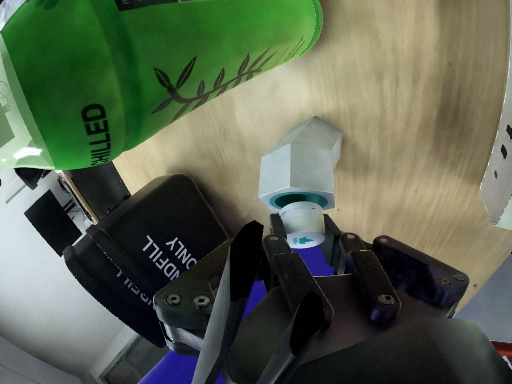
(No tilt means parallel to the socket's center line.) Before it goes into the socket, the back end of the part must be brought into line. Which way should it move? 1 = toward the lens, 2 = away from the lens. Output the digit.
2
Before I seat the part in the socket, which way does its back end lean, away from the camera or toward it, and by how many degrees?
Toward the camera, by 11 degrees.
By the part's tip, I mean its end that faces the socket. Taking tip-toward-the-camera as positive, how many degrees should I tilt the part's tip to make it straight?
11 degrees
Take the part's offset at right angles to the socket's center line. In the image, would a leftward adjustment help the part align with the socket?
Yes
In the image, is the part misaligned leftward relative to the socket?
No
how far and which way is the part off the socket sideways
1.7 mm right
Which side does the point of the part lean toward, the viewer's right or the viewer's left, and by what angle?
The viewer's left, 5°
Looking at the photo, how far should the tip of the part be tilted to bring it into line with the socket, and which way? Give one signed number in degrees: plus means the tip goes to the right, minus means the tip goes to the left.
5°
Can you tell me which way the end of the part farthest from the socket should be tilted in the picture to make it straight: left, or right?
Left
